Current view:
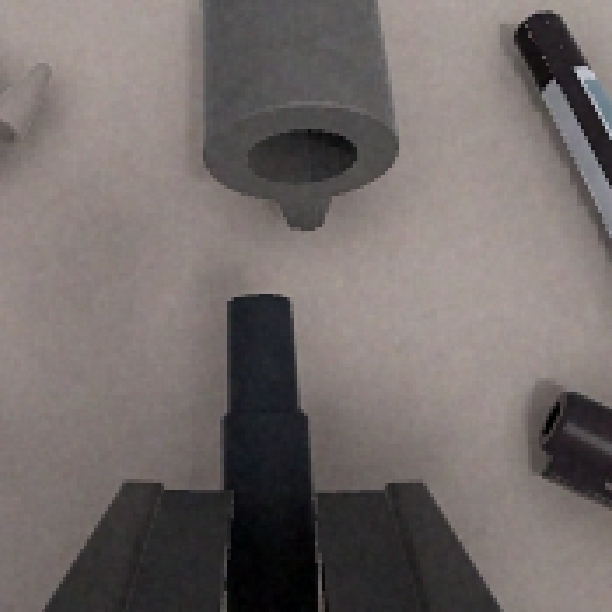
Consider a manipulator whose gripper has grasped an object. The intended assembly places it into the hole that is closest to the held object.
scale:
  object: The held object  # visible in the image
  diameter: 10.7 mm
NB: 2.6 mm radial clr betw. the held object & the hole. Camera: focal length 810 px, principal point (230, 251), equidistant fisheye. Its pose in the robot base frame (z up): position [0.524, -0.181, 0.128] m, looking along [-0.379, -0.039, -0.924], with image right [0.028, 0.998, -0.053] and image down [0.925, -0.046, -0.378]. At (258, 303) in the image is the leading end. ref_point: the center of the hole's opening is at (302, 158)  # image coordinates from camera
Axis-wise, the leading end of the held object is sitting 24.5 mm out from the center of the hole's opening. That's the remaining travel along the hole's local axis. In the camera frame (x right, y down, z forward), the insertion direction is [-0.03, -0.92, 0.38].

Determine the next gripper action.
Tilt the object's back end 3.5° to the near side, pivoting on its leading end. Move the object 7 mm right and 9 mm to the far side. Then guide it straight in.

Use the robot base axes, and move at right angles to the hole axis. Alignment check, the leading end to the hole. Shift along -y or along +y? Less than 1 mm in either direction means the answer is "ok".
+y

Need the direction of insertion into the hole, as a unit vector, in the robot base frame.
[-1.00, 0.00, 0.00]

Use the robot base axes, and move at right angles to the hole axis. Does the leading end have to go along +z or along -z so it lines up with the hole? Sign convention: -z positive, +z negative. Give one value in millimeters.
9

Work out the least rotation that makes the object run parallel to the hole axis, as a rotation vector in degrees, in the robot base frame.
[0, -3, 0]

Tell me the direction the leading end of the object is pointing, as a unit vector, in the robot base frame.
[-1.00, -0.01, 0.06]
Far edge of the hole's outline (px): (302, 184)
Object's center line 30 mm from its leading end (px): (270, 555)
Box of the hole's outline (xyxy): [245, 129, 357, 184]
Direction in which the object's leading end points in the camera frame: [-0.04, -0.95, 0.32]
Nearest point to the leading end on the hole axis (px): (313, 322)
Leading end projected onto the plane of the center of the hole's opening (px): (251, 127)
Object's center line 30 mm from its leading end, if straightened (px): (268, 556)
